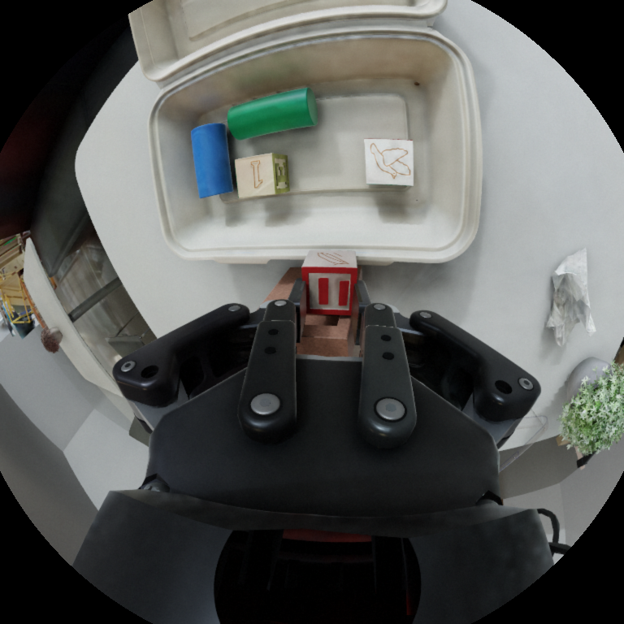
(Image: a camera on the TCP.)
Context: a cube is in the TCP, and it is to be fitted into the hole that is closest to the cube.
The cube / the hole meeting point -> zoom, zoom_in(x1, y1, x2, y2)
zoom_in(250, 220, 440, 410)
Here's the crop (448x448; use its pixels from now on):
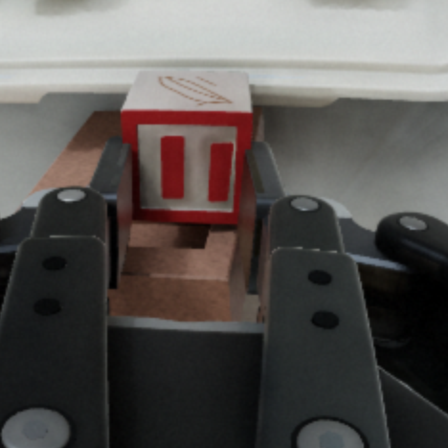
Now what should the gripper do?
Swing the cube's rear end 6 degrees left, pivoting on its leading end. Twist it 8 degrees clockwise, as seen from its rear end. Shift the cube 11 mm left. Then push it straight in.
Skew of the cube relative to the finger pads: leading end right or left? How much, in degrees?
right, 2 degrees
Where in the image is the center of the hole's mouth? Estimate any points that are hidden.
[152, 208]
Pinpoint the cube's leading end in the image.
[190, 193]
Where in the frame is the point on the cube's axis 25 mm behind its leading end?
[190, 106]
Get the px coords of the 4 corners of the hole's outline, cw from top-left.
[111, 176], [224, 176], [204, 249], [72, 243]
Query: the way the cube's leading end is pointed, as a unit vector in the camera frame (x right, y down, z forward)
[0.04, 0.85, 0.53]
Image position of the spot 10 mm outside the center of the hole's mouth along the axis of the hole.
[147, 176]
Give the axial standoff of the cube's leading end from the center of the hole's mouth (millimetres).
4 mm
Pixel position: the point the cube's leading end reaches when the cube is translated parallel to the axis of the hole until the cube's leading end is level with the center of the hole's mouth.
[191, 204]
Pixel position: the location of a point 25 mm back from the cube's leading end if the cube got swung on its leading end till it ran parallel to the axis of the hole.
[179, 107]
